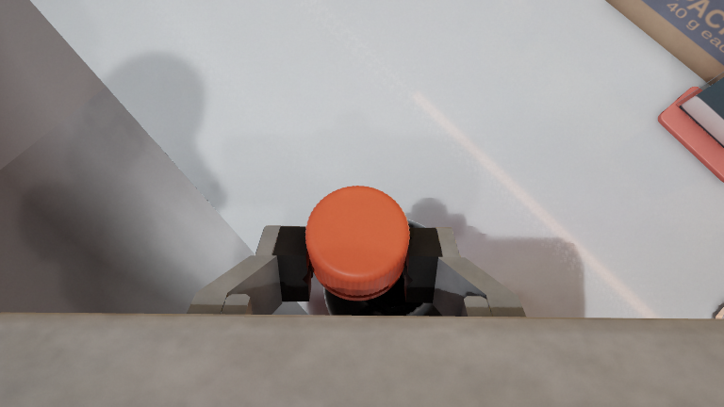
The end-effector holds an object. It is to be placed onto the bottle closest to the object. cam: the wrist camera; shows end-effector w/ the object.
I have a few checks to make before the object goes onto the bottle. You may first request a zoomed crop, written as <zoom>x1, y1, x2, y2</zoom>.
<zoom>250, 70, 510, 330</zoom>
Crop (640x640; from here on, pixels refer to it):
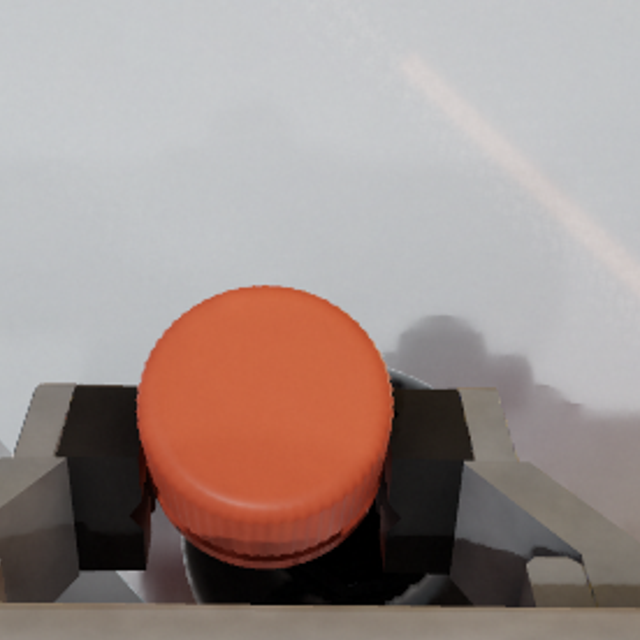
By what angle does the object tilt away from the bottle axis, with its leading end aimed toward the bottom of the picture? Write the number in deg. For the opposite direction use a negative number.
11.3
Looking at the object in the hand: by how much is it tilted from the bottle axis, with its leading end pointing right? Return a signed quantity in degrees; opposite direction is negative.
-1.2
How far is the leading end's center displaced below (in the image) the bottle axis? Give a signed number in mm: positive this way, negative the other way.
-6
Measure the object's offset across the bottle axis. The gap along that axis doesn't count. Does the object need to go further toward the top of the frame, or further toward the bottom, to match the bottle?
Further toward the bottom
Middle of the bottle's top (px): (364, 503)
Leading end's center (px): (266, 452)
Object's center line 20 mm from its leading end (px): (264, 398)
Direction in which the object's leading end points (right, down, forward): [0.00, 0.41, 0.91]
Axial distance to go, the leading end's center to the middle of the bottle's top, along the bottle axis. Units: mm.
Hard to tell from nearly end-on: probably 0 to 15 mm. A look from the side would help.
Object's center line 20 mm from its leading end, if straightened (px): (261, 432)
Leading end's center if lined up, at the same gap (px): (367, 499)
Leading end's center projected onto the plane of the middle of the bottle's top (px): (267, 459)
